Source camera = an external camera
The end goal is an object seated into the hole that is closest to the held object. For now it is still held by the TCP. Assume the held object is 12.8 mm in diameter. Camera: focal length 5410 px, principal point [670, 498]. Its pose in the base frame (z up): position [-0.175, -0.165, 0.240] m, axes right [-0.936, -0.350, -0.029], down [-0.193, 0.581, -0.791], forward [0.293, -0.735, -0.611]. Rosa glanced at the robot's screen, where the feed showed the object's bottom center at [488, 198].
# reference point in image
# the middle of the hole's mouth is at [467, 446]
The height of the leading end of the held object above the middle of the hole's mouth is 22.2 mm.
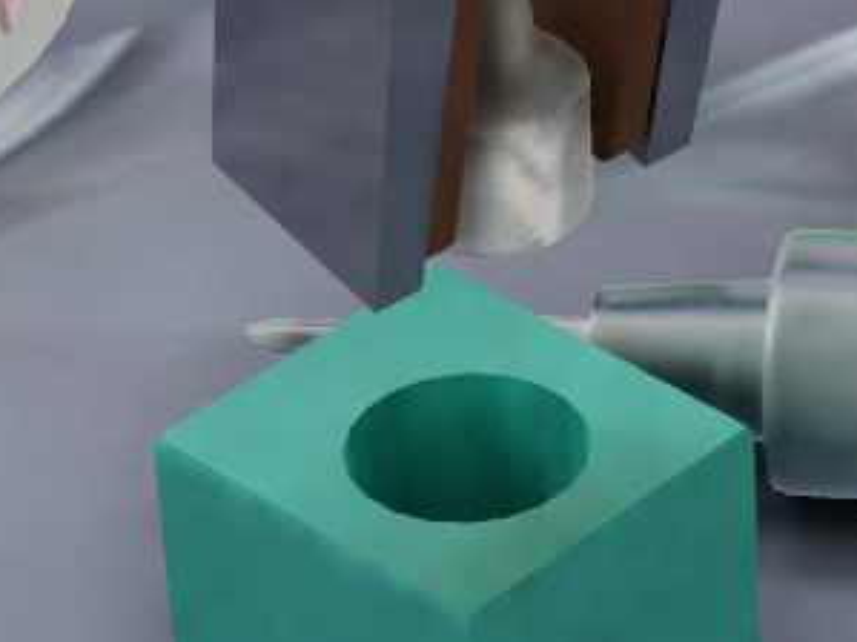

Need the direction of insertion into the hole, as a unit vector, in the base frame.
[0.00, 0.00, -1.00]
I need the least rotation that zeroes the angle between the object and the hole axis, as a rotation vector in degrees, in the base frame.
[-1, 1, 0]
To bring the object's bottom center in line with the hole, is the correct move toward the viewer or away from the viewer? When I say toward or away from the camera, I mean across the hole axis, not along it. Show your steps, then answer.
Bottom at [488, 198], hole at [467, 446]
Gap along the axis ≈ 22.2 mm
Pushed straight in, it lands at [505, 479]
Its miss has a component of 35.0 px toward the viewer
Scale that way ≈ 9.25 px/mm
Offset = 35.0 / 9.25 = 3.8 mm
Answer: Away
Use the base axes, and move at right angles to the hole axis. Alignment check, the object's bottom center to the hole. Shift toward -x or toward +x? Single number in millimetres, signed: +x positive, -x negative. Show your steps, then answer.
Move to the right ≈ -2.4 mm, along [-0.91, -0.41, 0.00]
Move away from the viewer ≈ 3.8 mm, along [0.41, -0.91, 0.00]
x: -2.4 × -0.91 + 3.8 × 0.41 = 3.7 mm
Answer: 3.7
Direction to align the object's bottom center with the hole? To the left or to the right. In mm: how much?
Left, 2.4 mm
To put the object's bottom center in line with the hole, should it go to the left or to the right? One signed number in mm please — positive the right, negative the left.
-2.4
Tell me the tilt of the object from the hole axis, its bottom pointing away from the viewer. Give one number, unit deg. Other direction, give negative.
0
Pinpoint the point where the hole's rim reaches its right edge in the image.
[591, 439]
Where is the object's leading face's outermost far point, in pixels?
[485, 141]
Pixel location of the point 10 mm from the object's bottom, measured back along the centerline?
[483, 63]
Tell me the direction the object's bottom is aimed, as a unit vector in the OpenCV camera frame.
[0.01, 0.80, 0.61]
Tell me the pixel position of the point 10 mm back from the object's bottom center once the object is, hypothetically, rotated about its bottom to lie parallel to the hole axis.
[480, 64]
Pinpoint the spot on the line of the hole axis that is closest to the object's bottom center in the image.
[449, 166]
